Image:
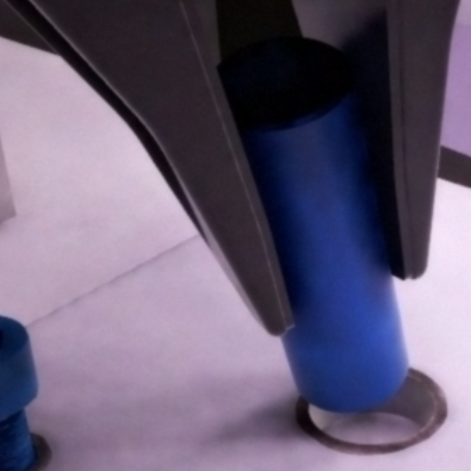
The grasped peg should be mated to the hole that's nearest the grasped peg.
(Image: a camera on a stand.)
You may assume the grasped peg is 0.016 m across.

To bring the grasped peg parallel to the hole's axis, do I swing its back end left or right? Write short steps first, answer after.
Bottom at (351, 368)
30 mm back along its center line: (311, 208)
If it were straight, that would be at (346, 168)
The difference has a component of 35.0 px left
At about 8.35 px/mm, that's 35.0 / 8.35 = 4.2 mm
Its back end leans asin(4.2 / 30) = 8° that way, so its bottom points right
So: Right

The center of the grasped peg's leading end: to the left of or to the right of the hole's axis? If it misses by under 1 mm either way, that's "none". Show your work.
Bottom at (351, 368), hole at (372, 405)
Gap along the axis ≈ 6.4 mm
Pushed straight in, it lands at (352, 406)
Its miss has a component of 19.3 px left
Scale that way ≈ 7.13 px/mm
Offset = 19.3 / 7.13 = 2.7 mm
So: Left

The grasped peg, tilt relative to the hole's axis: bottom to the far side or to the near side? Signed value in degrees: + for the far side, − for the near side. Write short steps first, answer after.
If it were straight, the grasped peg would be seen about 55° from end-on
It's seen about 40° from end-on
Its back end leans 55 - 40 = 15° to the near side, so its bottom points to the far side
So: 15

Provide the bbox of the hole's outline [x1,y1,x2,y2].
[309, 369, 433, 444]

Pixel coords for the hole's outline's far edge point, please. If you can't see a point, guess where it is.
(370, 369)

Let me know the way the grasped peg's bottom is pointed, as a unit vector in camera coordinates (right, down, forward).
[0.07, 0.63, 0.78]

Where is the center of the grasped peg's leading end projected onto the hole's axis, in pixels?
(371, 368)

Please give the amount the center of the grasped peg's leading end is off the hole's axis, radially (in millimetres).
2.7 mm

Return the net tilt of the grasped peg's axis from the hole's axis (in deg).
17 degrees
